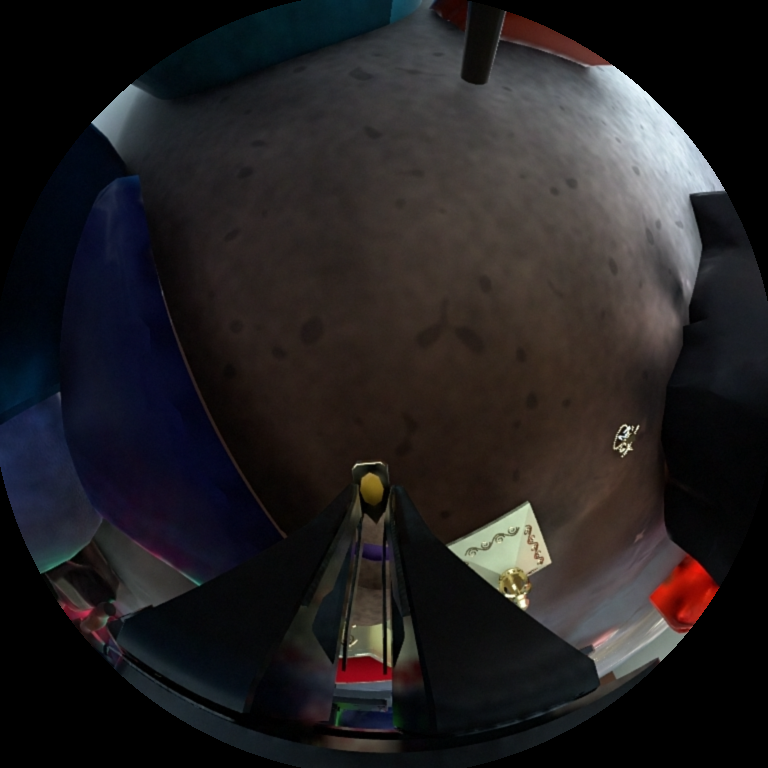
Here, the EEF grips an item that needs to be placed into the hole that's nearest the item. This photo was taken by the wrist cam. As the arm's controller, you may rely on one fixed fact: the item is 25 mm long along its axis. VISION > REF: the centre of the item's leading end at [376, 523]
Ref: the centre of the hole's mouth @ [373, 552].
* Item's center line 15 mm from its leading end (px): [372, 487]
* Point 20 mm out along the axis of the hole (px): [382, 520]
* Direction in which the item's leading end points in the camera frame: [0.09, 0.99, 0.08]
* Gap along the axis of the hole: 24.5 mm
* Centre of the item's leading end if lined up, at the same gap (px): [384, 512]
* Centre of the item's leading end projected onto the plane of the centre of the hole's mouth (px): [366, 563]

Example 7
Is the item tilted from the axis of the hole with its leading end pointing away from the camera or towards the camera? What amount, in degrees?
5° towards

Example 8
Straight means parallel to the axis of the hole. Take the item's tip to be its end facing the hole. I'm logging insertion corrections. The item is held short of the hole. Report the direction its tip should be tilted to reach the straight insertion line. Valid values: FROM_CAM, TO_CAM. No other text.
FROM_CAM

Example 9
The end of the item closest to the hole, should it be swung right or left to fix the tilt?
It should be swung left.

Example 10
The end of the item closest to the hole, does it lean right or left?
It leans right.

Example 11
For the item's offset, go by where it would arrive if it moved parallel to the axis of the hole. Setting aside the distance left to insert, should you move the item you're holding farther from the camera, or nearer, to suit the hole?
Farther

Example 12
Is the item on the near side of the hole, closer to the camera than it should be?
Yes

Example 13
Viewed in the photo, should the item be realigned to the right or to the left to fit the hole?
Right

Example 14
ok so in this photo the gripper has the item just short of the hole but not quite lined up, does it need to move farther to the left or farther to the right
farther to the right
